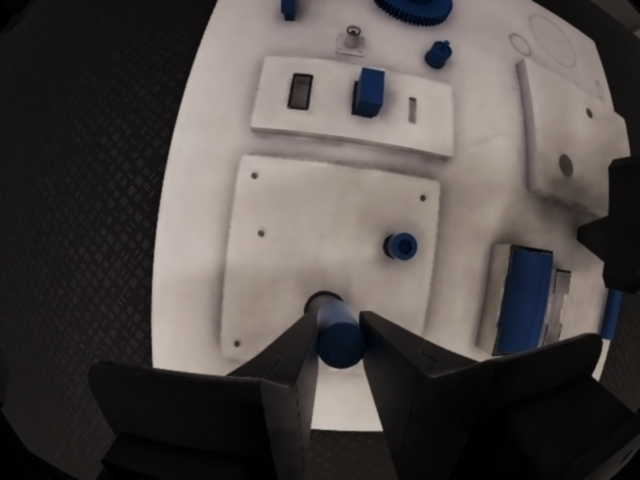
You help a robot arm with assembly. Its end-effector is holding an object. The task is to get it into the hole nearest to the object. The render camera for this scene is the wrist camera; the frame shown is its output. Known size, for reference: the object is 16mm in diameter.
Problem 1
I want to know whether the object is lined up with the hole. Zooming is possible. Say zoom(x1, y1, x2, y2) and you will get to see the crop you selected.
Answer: zoom(260, 260, 380, 380)
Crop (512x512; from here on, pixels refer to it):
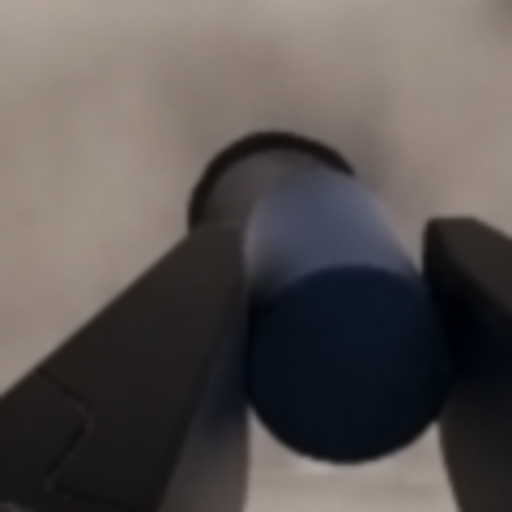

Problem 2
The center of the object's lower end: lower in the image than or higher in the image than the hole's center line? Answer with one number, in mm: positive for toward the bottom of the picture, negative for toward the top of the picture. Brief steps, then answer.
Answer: Leading end at (317,237), hole at (279,222)
Gap along the axis ≈ 10.2 mm
Pushed straight in, it lands at (310,215)
Its miss has a component of 6.7 px toward the top of the picture
Scale that way ≈ 7.96 px/mm
Offset = 6.7 / 7.96 = 0.8 mm
Answer: -0.8

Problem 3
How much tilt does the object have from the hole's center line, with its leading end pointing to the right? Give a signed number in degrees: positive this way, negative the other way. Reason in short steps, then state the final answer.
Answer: Leading end at (317,237)
30 mm back along its center line: (334,305)
If it were straight, that would be at (344,321)
The difference has a component of 10.2 px to the left
At about 11.18 px/mm, that's 10.2 / 11.18 = 0.9 mm
Its back end leans asin(0.9 / 30) = 2° that way, so its leading end points to the right
Answer: 2

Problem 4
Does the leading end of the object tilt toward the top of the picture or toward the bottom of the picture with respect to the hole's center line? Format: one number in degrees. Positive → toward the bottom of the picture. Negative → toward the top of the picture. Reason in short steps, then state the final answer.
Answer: Leading end at (317,237)
30 mm back along its center line: (334,305)
If it were straight, that would be at (344,321)
The difference has a component of 15.6 px toward the top of the picture
At about 10.49 px/mm, that's 15.6 / 10.49 = 1.5 mm
Its back end leans asin(1.5 / 30) = 3° that way, so its leading end points toward the bottom of the picture
Answer: 3

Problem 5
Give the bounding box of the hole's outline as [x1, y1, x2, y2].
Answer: [203, 149, 353, 294]

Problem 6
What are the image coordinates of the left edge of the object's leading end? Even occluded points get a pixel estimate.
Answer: (246,237)

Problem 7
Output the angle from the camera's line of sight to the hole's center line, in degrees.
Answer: 14

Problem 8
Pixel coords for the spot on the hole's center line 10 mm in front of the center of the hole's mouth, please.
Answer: (283,244)

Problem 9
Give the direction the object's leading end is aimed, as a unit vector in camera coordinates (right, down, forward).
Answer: [0.00, 0.05, 1.00]
